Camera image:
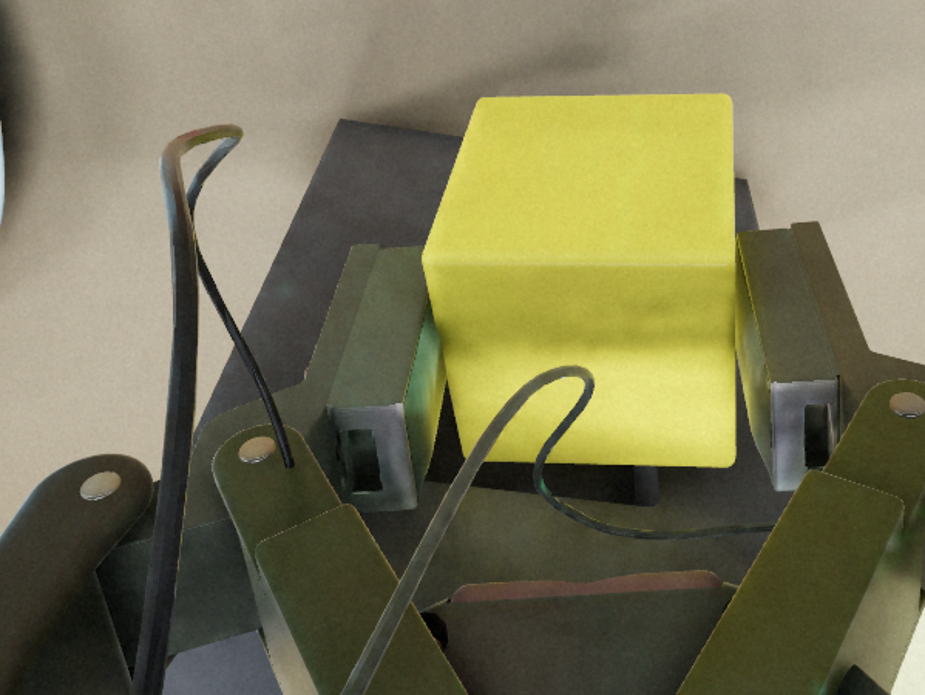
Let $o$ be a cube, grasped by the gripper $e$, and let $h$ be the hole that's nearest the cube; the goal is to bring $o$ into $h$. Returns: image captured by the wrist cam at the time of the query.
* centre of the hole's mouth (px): (521, 390)
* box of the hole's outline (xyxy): [361, 293, 659, 508]
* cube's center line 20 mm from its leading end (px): (601, 293)
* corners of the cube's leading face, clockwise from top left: (507, 284), (733, 285), (735, 471), (463, 466)
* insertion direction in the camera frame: [-0.18, 0.88, 0.45]
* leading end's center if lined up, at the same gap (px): (527, 359)
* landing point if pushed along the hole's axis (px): (602, 399)

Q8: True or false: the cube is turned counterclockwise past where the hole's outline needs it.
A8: False

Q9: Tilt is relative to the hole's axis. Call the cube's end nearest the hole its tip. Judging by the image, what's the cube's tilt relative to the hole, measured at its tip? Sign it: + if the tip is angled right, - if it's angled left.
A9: 13°

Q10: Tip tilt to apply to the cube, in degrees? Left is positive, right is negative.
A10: +13°

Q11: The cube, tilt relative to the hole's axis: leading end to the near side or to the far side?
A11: far side

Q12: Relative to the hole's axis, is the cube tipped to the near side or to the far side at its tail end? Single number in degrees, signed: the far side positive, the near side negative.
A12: -8

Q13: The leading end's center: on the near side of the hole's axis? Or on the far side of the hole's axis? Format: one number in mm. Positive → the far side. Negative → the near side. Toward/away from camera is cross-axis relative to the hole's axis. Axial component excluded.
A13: 2.0

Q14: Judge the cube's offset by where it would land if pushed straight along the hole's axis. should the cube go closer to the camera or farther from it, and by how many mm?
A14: closer to the camera, 2.0 mm

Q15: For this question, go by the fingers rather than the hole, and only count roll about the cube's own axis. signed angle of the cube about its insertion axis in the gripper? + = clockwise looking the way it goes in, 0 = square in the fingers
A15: +6°

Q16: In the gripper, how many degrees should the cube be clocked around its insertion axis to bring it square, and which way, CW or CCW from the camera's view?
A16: 6° CCW
